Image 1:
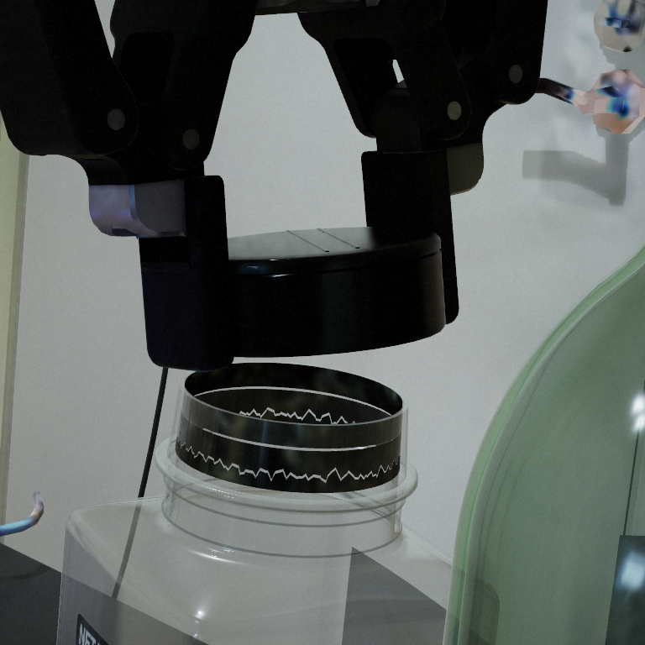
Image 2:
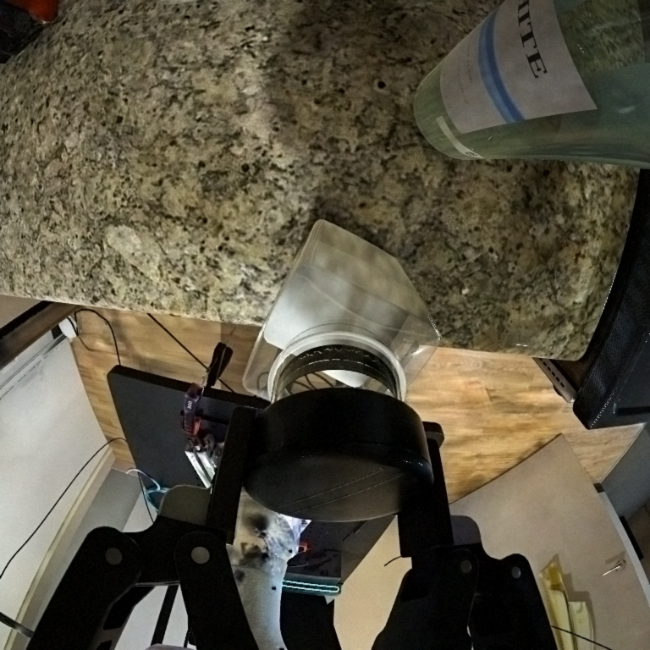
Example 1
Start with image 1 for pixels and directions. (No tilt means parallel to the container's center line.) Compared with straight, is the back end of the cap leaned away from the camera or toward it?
Away from the camera
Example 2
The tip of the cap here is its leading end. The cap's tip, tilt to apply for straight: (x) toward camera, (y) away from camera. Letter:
y
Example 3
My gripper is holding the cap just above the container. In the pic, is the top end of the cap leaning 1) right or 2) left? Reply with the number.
2
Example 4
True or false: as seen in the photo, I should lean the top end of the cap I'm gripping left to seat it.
False
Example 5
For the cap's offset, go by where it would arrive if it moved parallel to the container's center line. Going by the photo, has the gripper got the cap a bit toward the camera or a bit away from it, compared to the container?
A bit toward the camera, 3 mm.
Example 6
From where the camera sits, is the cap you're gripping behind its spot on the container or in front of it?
In front
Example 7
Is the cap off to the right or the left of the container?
It's off to the right.
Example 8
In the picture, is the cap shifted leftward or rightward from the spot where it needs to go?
It's shifted rightward.
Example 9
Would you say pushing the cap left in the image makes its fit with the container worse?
No
